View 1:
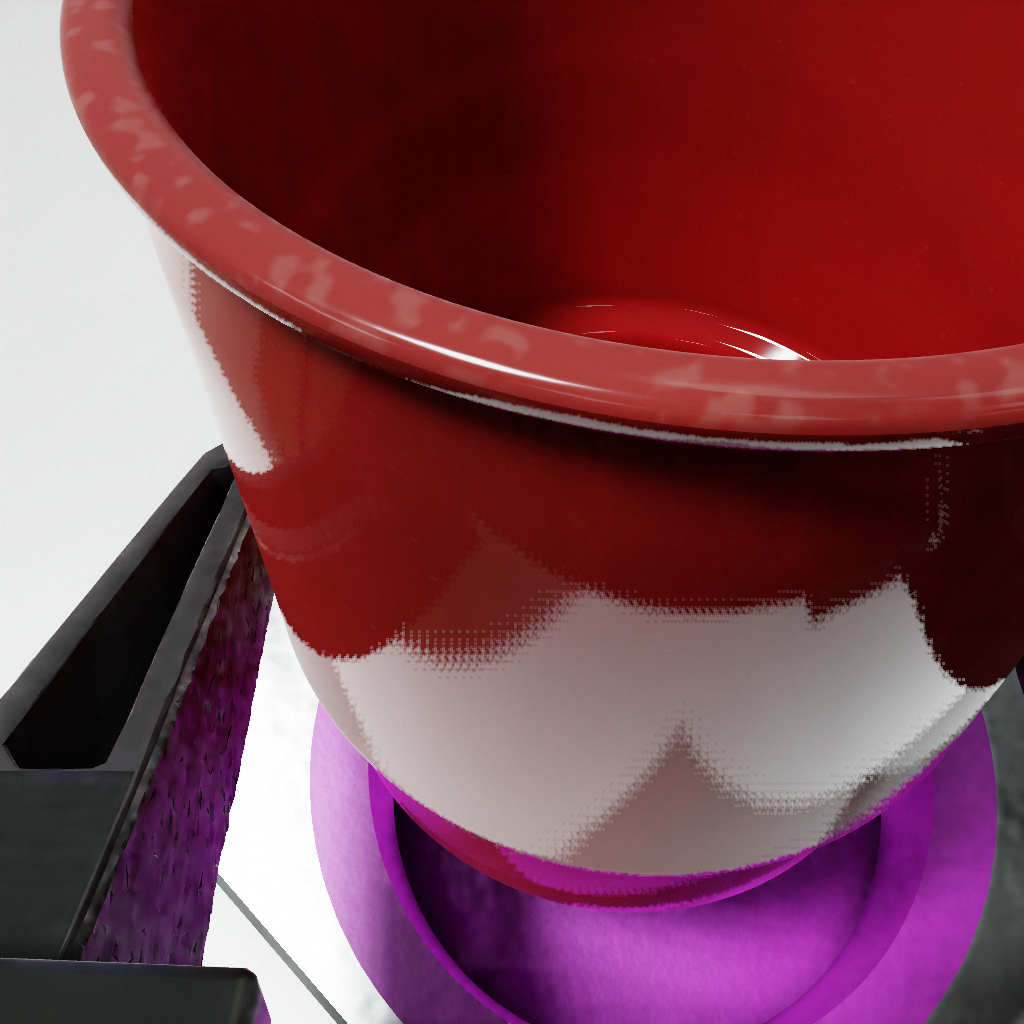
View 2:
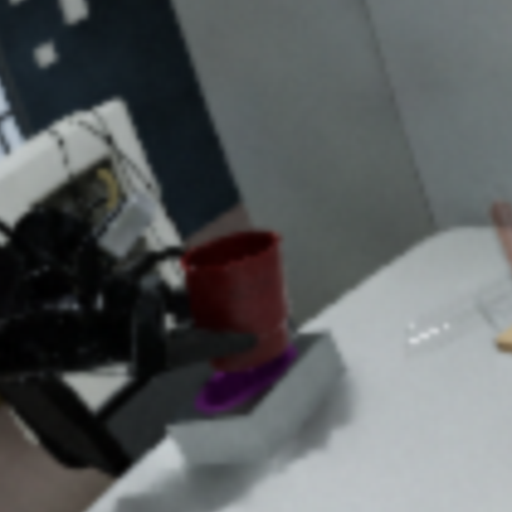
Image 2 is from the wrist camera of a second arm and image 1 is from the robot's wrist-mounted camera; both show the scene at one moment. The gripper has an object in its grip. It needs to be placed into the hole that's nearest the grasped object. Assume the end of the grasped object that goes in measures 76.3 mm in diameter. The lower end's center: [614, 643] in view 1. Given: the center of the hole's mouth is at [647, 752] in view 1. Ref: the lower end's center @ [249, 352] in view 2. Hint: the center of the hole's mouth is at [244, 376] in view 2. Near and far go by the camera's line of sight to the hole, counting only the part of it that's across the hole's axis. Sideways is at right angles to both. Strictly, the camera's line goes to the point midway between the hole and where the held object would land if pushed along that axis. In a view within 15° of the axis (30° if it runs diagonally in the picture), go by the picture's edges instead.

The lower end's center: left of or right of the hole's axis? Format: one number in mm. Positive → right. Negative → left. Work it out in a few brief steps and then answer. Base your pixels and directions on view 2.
Lower end at [249, 352], hole at [244, 376]
Gap along the axis ≈ 14.9 mm
Pushed straight in, it lands at [256, 367]
Its miss has a component of 14.6 px right
Scale that way ≈ 1.25 px/mm
Offset = 14.6 / 1.25 = 11.7 mm
Answer: 11.7
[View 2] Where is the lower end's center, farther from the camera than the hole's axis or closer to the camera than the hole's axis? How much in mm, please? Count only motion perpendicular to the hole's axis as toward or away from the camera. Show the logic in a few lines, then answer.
Lower end at [249, 352], hole at [244, 376]
Gap along the axis ≈ 14.9 mm
Pushed straight in, it lands at [256, 367]
Its miss has a component of 1.5 px farther from the camera
Scale that way ≈ 0.42 px/mm
Offset = 1.5 / 0.42 = 3.6 mm
Answer: 3.6 mm farther
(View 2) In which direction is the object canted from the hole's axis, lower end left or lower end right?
left
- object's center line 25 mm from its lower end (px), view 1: [632, 528]
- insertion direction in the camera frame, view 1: [0.04, 0.40, 0.92]
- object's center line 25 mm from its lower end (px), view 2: [243, 323]
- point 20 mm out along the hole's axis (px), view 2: [234, 355]
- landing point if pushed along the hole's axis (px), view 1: [608, 673]
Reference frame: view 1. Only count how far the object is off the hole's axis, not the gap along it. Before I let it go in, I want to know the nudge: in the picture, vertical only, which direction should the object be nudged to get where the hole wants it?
Down
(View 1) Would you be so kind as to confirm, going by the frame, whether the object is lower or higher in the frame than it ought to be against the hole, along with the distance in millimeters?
Higher, 11.2 mm
